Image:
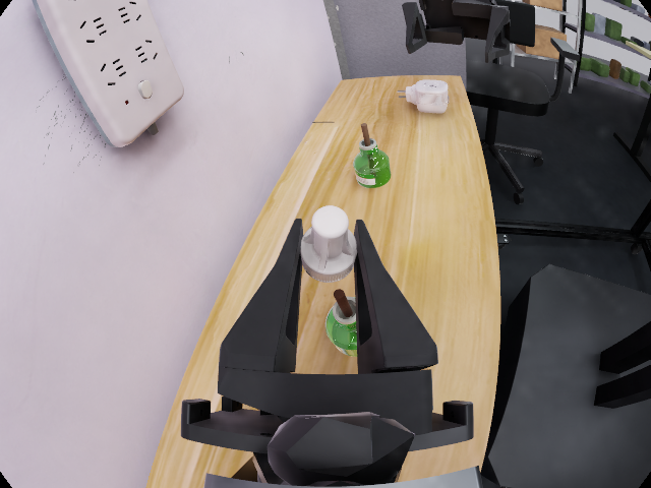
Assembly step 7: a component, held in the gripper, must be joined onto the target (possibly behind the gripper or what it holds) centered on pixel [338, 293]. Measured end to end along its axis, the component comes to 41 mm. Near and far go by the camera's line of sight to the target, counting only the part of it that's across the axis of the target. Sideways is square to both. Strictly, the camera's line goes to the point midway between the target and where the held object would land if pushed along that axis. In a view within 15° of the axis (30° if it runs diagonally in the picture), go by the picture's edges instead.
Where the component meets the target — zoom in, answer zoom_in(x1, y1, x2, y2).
zoom_in(260, 200, 370, 310)
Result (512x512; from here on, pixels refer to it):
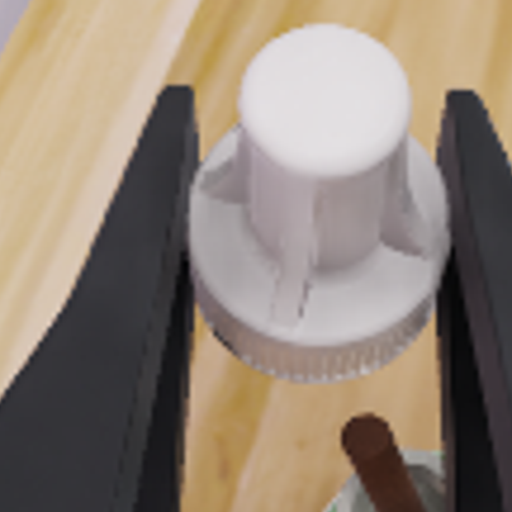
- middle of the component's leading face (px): (316, 262)
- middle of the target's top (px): (365, 435)
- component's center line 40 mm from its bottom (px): (325, 98)
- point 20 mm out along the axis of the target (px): (330, 365)
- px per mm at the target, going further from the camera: 6.3
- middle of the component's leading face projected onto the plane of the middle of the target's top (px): (380, 405)

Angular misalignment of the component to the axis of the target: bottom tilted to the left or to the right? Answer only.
left

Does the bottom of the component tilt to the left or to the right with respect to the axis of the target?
left

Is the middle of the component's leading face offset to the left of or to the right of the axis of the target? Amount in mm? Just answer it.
right, 4 mm

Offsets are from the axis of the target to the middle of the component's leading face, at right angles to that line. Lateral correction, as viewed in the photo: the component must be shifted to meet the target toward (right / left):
Left

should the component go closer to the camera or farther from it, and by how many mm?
closer to the camera, 3 mm

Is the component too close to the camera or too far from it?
Too far

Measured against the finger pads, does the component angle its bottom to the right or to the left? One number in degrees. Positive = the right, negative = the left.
0

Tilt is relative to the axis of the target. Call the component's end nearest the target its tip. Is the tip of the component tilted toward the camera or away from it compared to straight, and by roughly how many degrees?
Away from the camera, 18°
